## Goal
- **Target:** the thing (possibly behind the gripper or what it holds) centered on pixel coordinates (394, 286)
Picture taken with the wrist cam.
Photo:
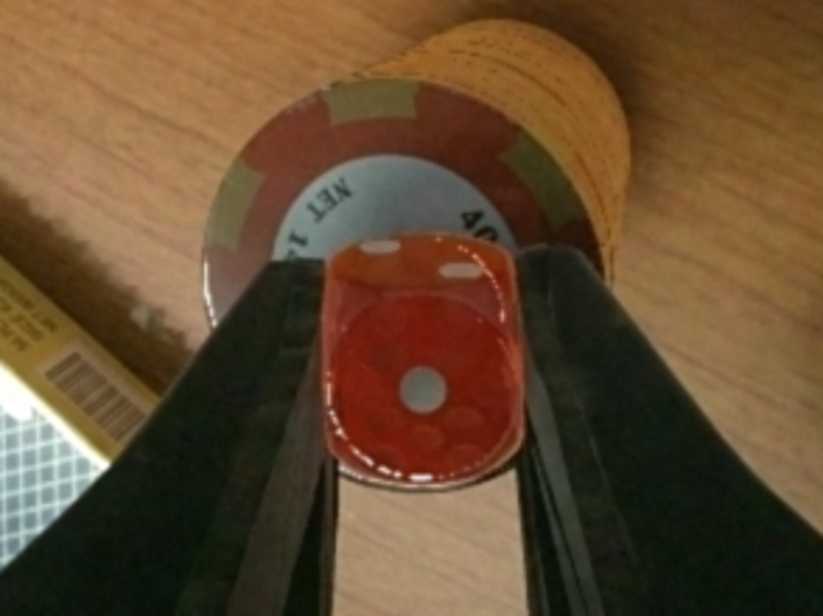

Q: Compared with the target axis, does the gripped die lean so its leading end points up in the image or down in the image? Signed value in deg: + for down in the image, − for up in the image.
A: -1

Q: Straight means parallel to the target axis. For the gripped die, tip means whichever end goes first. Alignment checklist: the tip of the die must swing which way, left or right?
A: right

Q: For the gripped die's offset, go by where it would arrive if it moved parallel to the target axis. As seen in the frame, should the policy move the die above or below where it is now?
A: Above

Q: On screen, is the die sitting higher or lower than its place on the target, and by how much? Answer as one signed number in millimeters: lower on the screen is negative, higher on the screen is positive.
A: -2 mm

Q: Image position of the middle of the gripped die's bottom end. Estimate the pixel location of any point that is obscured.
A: (421, 315)

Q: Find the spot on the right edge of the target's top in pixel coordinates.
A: (607, 303)

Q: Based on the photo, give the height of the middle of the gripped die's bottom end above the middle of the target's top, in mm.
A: 2

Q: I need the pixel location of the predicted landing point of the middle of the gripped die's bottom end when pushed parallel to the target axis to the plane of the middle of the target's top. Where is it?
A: (426, 307)

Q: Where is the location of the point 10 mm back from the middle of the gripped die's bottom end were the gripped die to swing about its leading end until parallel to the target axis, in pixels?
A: (395, 355)
